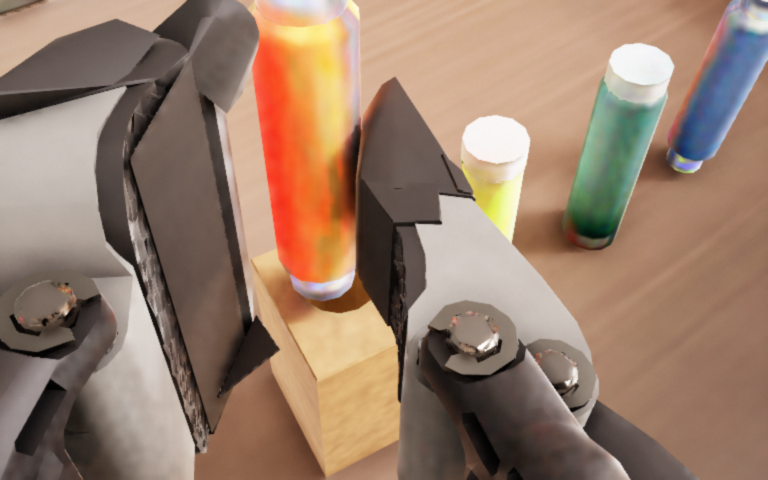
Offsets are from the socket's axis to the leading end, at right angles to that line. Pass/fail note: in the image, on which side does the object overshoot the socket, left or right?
Left

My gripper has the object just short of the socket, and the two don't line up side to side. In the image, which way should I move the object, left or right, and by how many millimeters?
Right, 3 mm

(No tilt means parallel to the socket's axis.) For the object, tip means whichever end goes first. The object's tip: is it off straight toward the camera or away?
Toward, by 5.2°.

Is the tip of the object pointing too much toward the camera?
Yes

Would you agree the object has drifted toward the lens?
Yes
